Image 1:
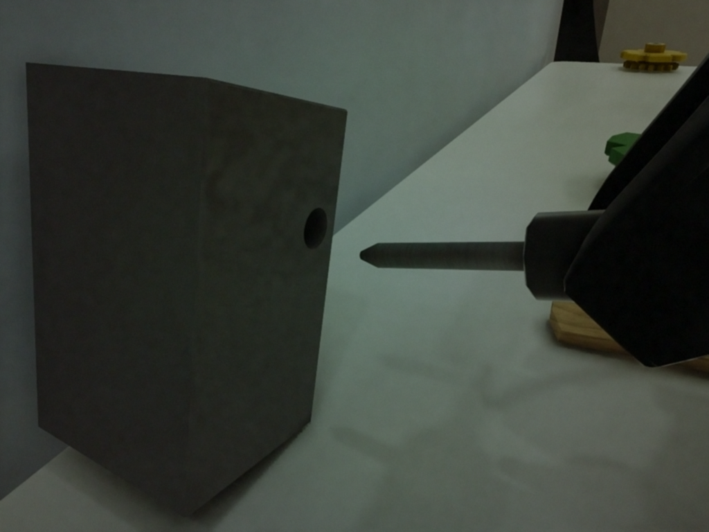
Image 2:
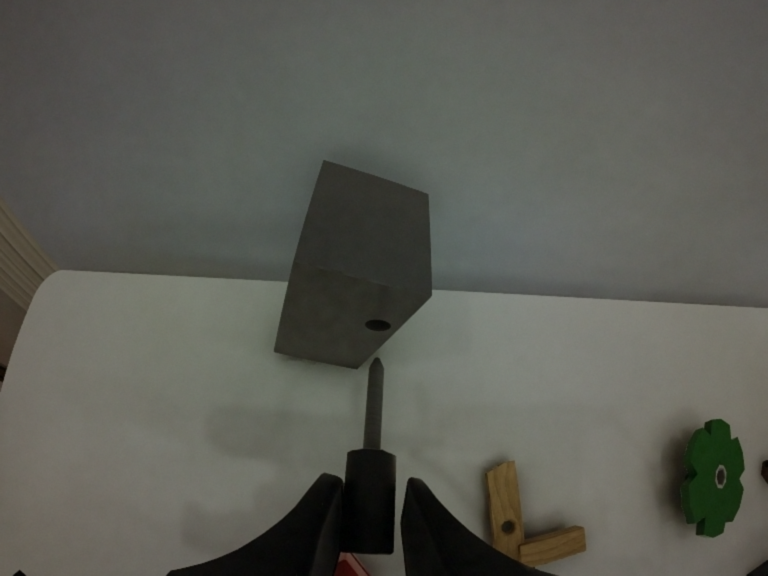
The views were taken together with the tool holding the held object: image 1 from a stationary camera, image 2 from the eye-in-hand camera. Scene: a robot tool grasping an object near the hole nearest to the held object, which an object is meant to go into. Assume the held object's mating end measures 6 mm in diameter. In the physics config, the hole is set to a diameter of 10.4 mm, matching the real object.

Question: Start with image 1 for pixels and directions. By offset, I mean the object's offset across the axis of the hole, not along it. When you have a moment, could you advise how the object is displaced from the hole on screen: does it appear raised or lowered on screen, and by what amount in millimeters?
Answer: Lowered, 3.7 mm
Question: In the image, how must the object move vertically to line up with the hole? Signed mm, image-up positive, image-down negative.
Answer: +3.7 mm
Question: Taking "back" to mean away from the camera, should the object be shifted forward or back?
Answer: forward
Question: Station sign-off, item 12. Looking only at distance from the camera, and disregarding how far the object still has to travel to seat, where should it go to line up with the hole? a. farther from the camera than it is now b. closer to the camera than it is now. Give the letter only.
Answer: b
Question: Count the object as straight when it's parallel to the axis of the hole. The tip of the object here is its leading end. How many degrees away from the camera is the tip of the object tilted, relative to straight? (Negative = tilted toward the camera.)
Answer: 7°
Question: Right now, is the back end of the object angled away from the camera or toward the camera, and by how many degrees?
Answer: Toward the camera, 7 degrees
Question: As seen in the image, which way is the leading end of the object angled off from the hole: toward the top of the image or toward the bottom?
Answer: bottom
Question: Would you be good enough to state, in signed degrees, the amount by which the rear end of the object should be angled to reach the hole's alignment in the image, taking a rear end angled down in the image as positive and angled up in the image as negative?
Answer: +12°
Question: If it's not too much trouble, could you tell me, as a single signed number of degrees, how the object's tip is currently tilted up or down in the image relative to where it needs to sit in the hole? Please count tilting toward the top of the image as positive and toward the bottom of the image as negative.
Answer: -12°
